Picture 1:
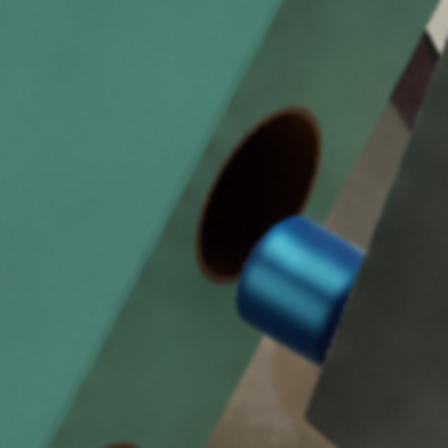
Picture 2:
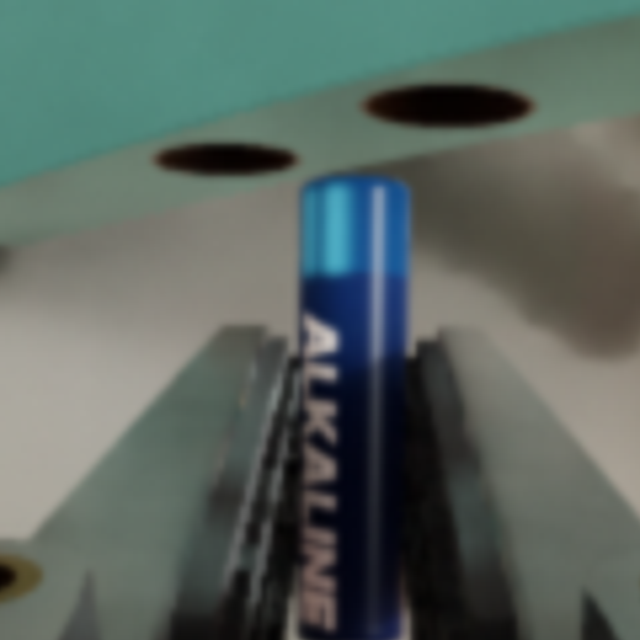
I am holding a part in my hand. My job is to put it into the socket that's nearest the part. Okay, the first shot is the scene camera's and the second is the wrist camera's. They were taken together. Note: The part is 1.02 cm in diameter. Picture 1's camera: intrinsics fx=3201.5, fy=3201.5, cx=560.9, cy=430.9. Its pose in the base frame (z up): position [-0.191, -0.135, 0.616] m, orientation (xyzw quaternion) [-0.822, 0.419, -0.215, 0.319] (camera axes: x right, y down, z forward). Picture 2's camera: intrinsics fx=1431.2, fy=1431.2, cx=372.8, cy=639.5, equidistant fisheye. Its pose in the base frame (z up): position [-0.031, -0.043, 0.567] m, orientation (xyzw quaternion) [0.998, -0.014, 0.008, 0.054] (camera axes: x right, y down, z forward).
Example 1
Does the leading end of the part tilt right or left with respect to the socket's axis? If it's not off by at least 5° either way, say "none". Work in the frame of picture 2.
none
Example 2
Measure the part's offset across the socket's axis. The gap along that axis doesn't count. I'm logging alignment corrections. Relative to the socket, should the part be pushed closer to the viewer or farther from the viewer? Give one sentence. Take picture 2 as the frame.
It should be pushed farther from the viewer.
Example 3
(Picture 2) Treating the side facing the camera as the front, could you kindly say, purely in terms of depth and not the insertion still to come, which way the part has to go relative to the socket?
Toward the back
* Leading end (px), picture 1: (270, 266)
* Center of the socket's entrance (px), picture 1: (259, 196)
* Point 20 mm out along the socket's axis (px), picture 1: (441, 298)
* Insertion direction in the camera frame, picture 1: [-0.81, -0.46, 0.36]
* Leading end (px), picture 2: (355, 183)
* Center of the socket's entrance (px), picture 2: (448, 107)
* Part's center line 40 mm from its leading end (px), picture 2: (350, 607)
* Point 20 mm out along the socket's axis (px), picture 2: (448, 309)
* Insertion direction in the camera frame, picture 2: [0.01, -0.99, -0.11]
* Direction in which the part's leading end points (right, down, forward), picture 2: [0.01, -0.99, -0.12]
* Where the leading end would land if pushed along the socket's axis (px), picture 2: (356, 98)
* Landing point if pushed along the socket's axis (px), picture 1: (193, 222)
